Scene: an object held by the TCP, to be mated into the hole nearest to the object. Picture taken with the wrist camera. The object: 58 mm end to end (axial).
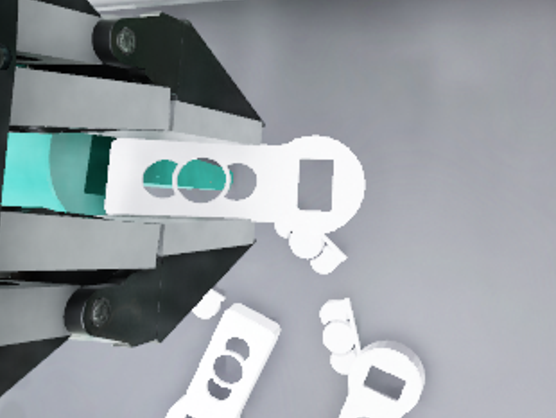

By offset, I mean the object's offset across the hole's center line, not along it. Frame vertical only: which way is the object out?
Toward the bottom

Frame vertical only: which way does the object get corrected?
Toward the top

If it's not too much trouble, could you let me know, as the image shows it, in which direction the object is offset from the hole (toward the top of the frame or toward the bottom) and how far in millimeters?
Toward the bottom of the frame, 5.4 mm

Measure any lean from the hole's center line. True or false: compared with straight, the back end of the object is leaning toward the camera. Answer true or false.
false

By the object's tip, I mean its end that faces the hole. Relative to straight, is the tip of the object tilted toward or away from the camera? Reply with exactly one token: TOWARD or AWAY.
TOWARD
